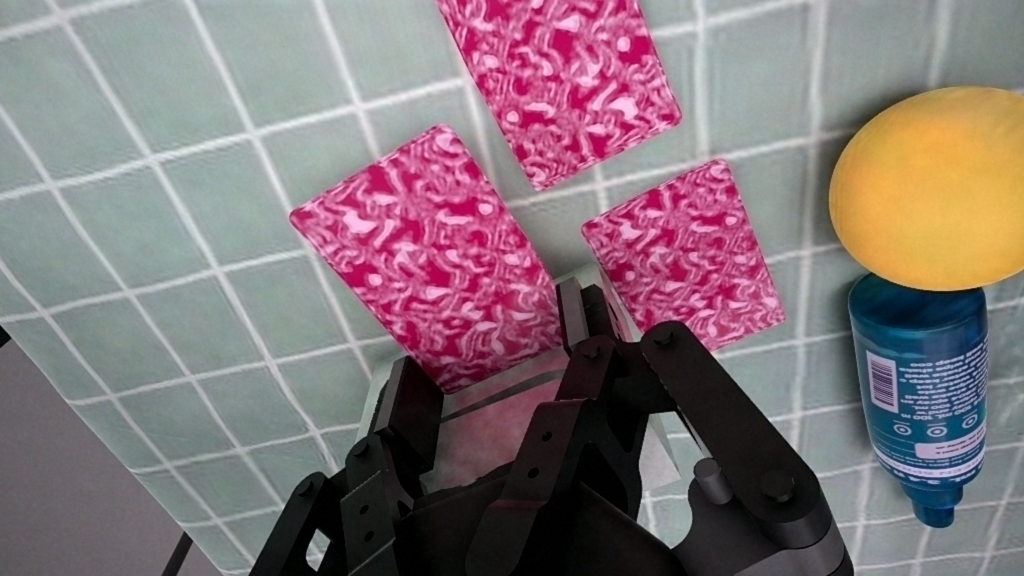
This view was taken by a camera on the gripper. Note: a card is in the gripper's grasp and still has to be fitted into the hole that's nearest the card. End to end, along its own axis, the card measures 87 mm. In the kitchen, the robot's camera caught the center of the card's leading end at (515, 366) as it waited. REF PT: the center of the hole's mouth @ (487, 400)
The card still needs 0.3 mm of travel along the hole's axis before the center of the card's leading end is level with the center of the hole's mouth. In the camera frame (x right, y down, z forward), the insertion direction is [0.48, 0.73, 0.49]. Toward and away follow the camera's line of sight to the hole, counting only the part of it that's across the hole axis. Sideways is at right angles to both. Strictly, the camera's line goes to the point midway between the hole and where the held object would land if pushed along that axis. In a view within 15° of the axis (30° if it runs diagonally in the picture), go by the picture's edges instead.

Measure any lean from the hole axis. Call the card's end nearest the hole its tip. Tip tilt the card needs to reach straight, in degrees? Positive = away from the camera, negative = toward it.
-2°
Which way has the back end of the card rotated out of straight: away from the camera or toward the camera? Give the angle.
Toward the camera, 2°
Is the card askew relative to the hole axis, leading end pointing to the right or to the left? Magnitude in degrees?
2° right
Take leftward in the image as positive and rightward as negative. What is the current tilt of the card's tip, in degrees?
-2°
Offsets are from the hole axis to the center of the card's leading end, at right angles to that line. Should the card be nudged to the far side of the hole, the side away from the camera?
No
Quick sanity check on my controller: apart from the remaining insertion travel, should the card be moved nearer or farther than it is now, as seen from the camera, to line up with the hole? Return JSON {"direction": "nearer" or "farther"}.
{"direction": "nearer"}
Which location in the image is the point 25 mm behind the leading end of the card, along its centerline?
(478, 319)
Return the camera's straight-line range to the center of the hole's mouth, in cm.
19.8 cm
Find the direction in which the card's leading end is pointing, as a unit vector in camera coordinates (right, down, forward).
[0.48, 0.70, 0.53]
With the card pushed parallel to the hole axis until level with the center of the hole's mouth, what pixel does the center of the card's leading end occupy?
(515, 367)
